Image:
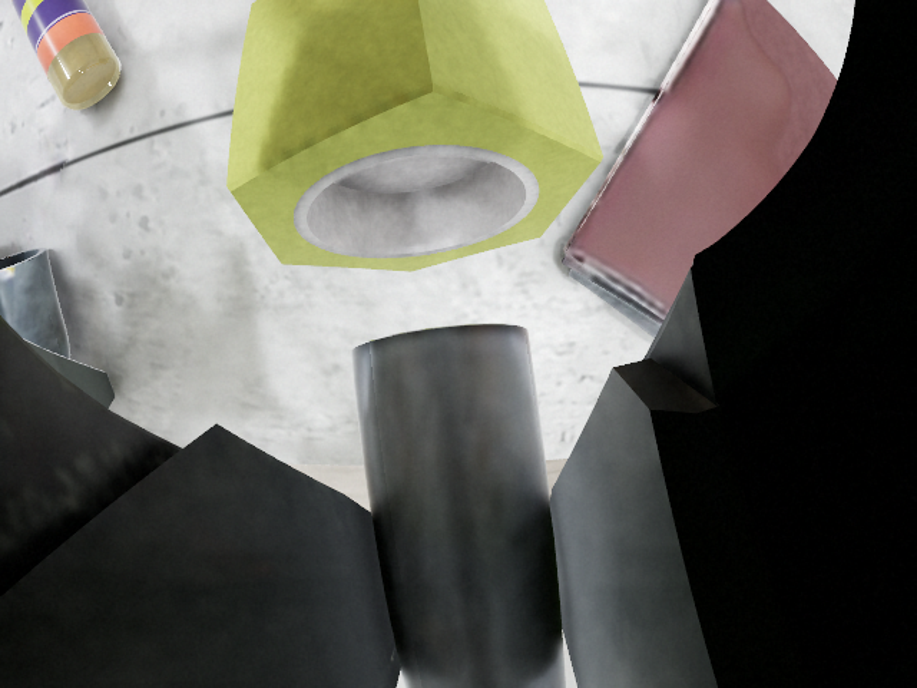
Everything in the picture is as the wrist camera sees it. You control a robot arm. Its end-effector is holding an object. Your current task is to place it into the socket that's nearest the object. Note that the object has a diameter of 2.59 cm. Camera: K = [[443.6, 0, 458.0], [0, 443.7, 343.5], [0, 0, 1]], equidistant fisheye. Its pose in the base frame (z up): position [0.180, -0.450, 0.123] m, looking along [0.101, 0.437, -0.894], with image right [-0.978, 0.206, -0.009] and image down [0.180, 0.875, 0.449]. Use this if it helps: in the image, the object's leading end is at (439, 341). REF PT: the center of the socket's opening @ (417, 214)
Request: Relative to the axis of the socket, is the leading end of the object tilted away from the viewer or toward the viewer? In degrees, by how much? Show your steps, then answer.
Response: If it were straight, the object would be seen about 81° from end-on
It's seen about 82° from end-on
Its rear end leans 82 - 81 = 1° away from the viewer, so its leading end points toward the viewer
Answer: 1 degree toward

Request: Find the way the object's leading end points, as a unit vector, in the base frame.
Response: [-0.04, -0.83, -0.56]

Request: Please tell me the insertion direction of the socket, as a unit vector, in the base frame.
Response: [-0.02, -0.83, -0.56]

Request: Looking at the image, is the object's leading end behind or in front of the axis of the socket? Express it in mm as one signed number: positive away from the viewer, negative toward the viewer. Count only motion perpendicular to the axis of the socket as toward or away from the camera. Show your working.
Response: Leading end at (439, 341), socket at (417, 214)
Gap along the axis ≈ 14.8 mm
Pushed straight in, it lands at (426, 247)
Its miss has a component of 33.4 px away from the viewer
Scale that way ≈ 2.73 px/mm
Offset = 33.4 / 2.73 = 12.2 mm
Answer: 12.2

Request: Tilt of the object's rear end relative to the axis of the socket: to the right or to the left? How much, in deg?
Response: 1 degree left

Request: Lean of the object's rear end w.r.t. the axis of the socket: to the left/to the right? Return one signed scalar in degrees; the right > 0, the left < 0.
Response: -1
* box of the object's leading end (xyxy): [350, 322, 527, 356]
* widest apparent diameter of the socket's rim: 221 px
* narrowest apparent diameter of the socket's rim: 96 px
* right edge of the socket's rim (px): (524, 202)
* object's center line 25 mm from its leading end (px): (461, 510)
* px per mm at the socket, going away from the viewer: 3.3
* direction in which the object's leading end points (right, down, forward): [-0.13, -0.98, 0.13]
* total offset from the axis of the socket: 12.2 mm
